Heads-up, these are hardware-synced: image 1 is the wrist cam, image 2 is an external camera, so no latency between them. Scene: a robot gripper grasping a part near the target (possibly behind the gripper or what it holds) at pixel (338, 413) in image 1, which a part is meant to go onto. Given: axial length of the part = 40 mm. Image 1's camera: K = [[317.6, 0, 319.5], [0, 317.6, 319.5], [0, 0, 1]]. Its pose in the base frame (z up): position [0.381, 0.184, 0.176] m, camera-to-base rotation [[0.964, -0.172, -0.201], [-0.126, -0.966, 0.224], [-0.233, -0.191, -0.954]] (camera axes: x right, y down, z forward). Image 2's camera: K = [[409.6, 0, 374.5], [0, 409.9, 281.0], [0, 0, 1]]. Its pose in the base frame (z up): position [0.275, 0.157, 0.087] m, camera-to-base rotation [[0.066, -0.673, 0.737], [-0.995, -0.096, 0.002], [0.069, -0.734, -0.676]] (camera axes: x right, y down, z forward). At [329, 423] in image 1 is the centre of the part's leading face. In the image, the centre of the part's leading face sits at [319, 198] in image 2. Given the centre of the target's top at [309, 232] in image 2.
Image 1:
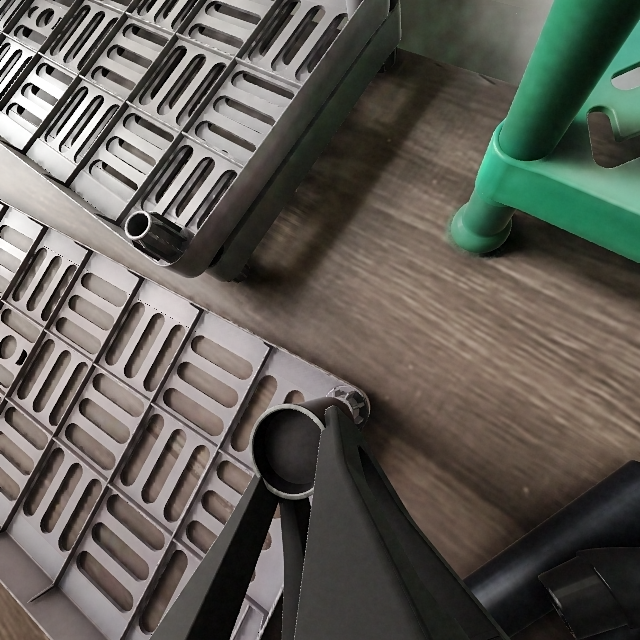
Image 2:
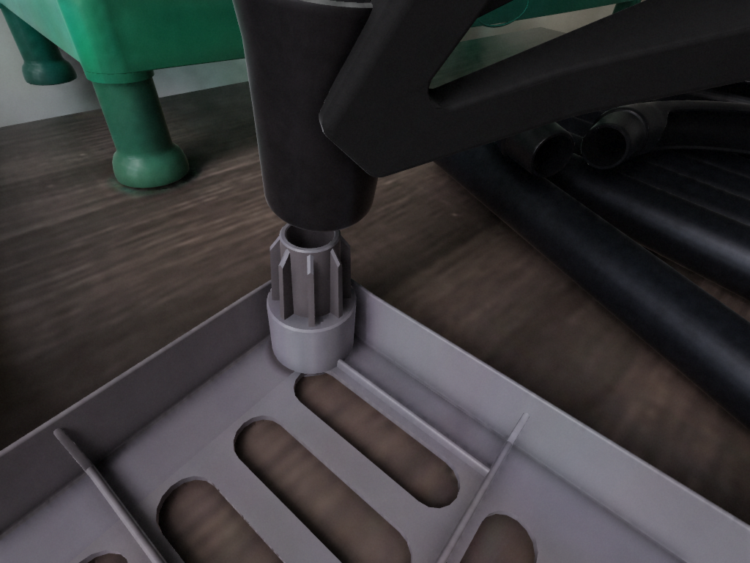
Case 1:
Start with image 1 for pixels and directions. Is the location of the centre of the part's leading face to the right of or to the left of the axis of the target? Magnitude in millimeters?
2 mm left

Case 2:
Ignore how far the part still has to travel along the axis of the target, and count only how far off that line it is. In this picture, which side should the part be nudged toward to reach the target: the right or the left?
It should be nudged toward the right.

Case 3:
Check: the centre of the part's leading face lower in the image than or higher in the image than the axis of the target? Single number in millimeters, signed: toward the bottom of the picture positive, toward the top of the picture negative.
3

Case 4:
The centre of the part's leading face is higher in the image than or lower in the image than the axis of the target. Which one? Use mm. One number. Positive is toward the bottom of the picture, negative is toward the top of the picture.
3

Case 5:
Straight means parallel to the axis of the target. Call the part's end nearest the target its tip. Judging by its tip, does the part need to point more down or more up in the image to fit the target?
down

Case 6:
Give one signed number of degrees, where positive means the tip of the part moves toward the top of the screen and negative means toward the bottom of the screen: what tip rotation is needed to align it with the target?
-4.9
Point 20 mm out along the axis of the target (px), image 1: [329, 418]
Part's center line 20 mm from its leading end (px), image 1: [312, 435]
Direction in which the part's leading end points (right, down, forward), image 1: [0.33, 0.10, 0.94]
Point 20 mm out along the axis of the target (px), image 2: [306, 151]
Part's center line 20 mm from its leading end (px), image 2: [323, 108]
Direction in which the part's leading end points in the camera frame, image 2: [-0.13, 0.64, 0.76]
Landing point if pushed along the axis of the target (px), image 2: [320, 239]
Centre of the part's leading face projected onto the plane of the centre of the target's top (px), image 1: [334, 420]

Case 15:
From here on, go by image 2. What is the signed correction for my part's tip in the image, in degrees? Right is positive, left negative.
2.7°
